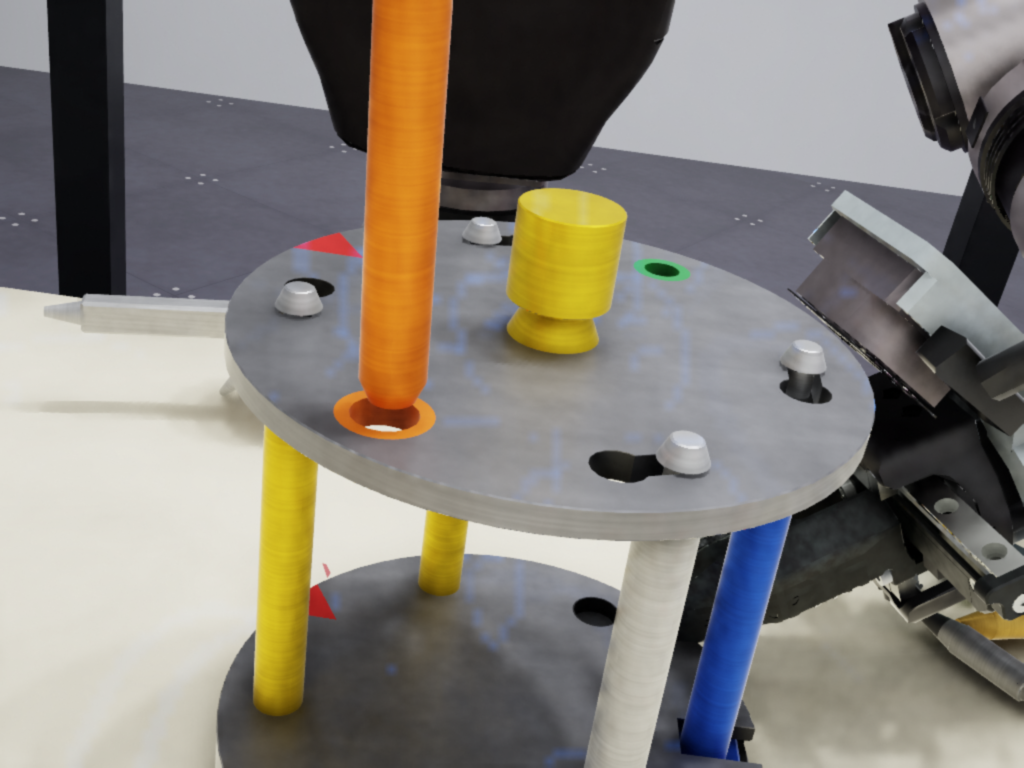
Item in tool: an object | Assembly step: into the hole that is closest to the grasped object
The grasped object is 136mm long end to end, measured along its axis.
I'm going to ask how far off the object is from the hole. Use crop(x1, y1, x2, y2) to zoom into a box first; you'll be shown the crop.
crop(200, 150, 510, 460)
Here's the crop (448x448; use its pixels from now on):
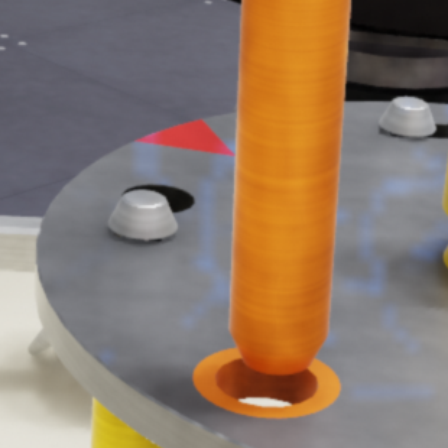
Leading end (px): [277, 358]
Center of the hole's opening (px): [267, 381]
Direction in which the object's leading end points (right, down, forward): [-0.09, 0.89, 0.46]
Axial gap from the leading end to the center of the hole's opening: 3.2 mm
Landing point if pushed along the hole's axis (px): [275, 381]
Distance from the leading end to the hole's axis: 1.0 mm
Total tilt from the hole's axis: 2°
